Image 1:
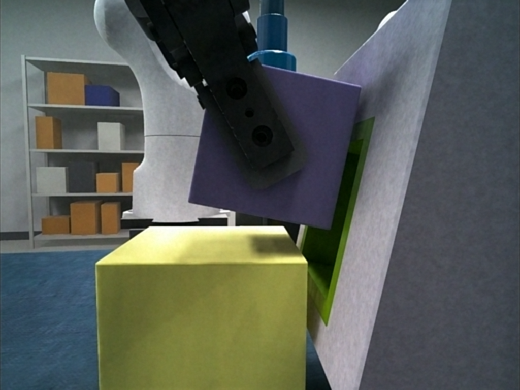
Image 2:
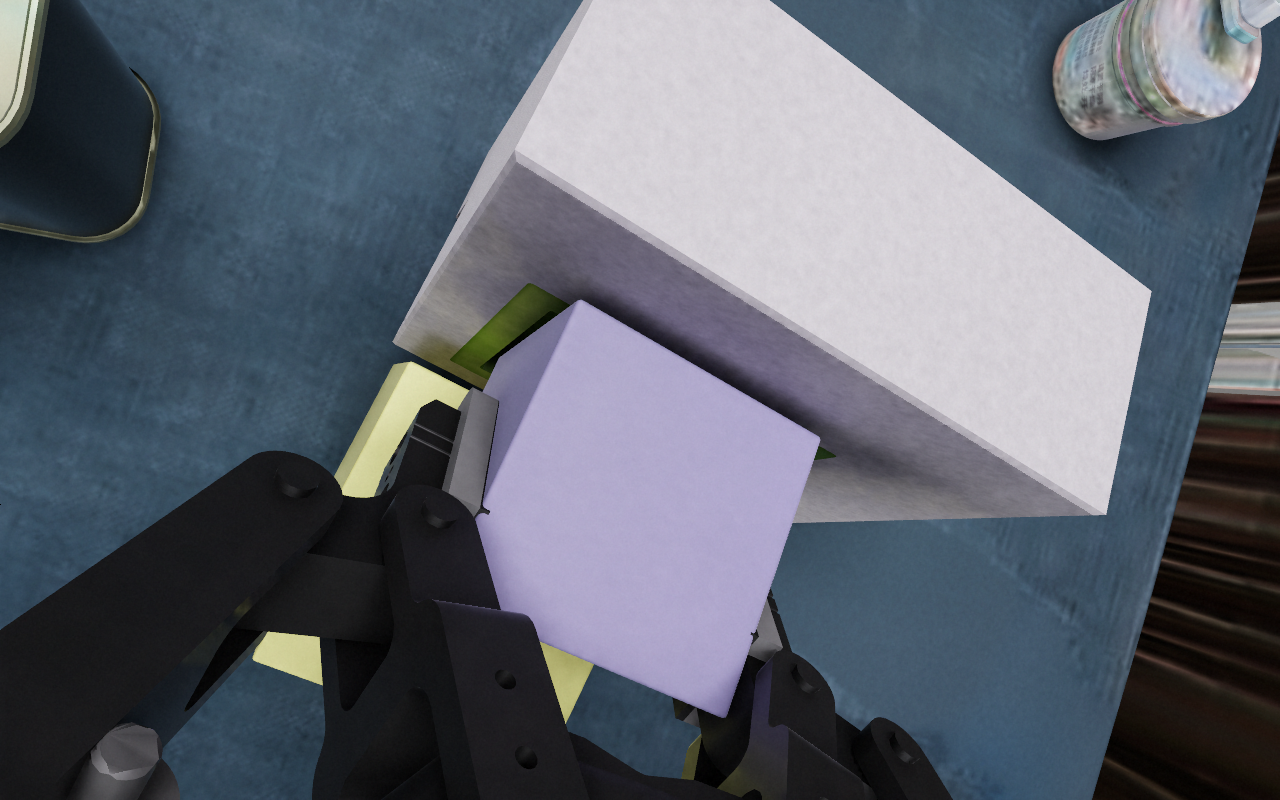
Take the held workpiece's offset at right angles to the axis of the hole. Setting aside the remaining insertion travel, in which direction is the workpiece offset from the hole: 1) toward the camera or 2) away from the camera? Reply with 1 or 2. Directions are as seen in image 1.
2
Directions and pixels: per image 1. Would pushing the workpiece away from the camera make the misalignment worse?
Yes
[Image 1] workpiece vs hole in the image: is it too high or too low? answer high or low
high
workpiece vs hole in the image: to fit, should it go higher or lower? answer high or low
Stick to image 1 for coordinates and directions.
low
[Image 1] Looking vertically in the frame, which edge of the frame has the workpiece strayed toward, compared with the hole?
The top edge
